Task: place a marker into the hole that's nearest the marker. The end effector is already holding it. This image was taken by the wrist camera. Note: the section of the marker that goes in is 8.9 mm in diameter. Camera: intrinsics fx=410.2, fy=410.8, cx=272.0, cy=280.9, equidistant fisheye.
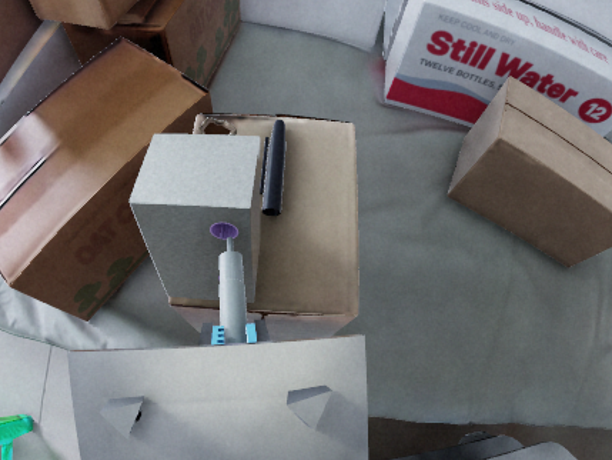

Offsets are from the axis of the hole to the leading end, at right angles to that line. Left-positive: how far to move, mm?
2.7 mm
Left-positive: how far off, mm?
-2.7 mm
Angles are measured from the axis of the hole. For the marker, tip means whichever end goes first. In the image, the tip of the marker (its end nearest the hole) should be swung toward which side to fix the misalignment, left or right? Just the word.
right
